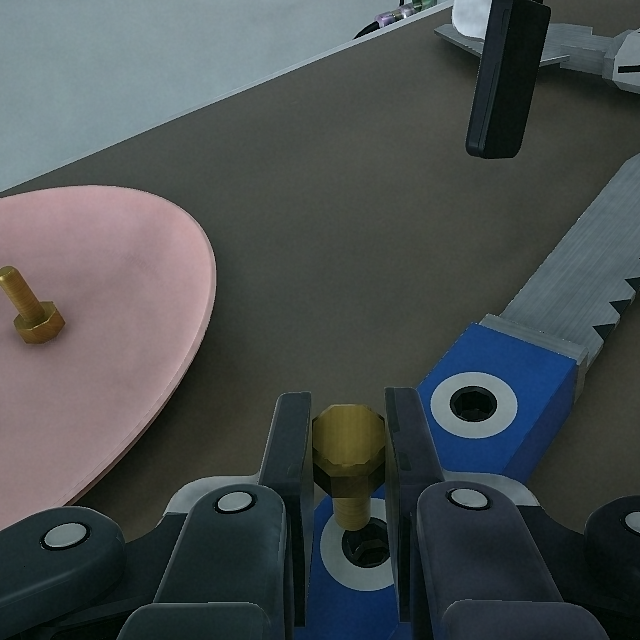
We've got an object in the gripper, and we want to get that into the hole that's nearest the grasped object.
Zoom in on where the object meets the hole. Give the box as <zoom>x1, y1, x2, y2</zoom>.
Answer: <zoom>270, 440, 450, 620</zoom>
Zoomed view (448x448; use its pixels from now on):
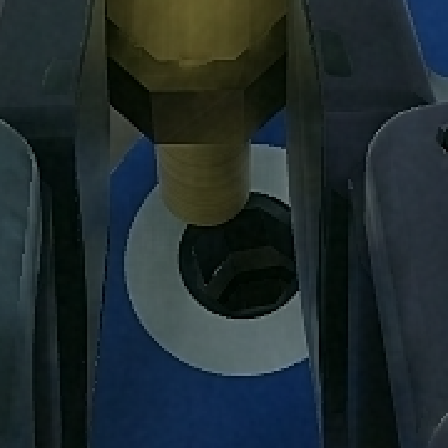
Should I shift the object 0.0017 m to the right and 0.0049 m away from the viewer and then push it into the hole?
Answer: Not yet. That move goes the wrong way. Swing the object's top 7° to the left and 3° away from the viewer, pivoting on its leading end. Shift the object 0.0017 m to the right and 0.0049 m toward the viewer. Then push it straight in.
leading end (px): (205, 194)
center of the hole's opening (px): (243, 252)
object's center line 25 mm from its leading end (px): (197, 29)
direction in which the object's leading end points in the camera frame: [0.06, 0.73, 0.69]
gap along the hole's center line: 0.0026 m
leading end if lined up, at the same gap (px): (239, 238)
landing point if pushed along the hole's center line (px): (210, 209)
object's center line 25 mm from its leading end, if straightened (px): (153, 29)
